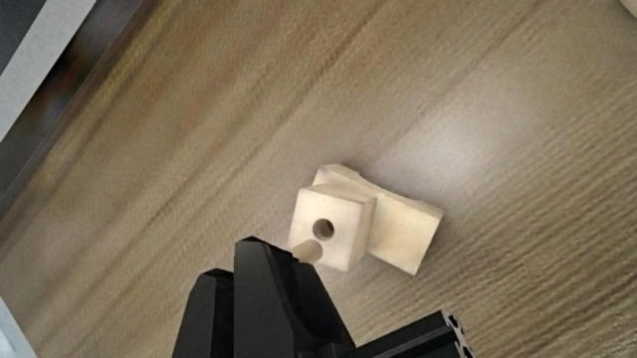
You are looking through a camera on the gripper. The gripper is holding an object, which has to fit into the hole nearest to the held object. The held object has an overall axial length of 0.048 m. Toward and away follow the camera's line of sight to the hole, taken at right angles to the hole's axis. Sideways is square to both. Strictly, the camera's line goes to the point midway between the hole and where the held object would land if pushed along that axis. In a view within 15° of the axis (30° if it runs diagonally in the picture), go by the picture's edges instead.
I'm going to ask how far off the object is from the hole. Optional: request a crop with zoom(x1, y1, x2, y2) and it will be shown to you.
zoom(270, 210, 370, 310)
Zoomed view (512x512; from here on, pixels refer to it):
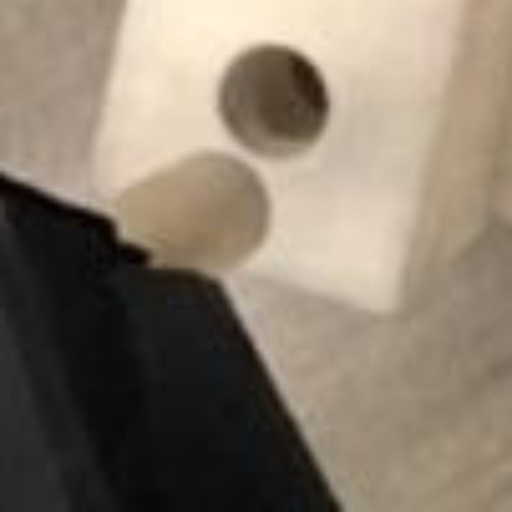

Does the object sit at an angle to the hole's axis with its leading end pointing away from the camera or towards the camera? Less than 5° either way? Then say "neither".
neither

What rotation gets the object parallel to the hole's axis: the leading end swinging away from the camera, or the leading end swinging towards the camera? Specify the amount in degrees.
0°

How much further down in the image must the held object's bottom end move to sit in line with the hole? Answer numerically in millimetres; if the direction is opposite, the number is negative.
-5.0
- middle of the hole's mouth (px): [271, 102]
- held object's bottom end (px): [216, 207]
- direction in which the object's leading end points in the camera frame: [0.36, -0.07, 0.93]
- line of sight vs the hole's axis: 23°
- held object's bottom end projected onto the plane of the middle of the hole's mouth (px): [281, 166]
